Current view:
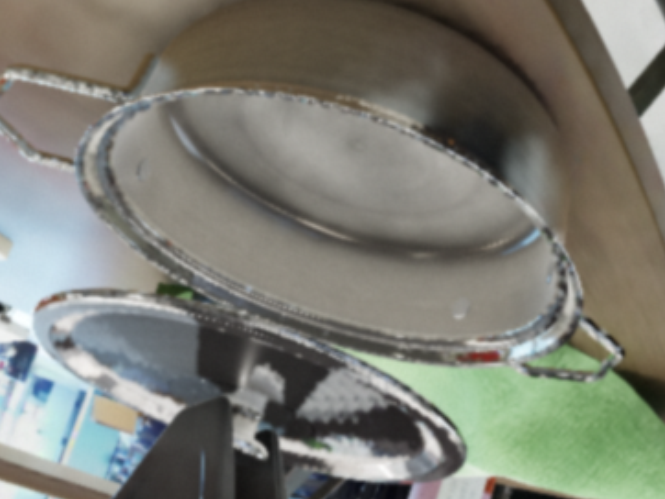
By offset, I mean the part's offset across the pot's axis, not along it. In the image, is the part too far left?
Yes
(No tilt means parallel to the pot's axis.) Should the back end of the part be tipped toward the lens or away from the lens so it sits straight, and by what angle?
Away from the lens, 6.4°
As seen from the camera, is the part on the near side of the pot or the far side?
far
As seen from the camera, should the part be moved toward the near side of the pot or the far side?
near
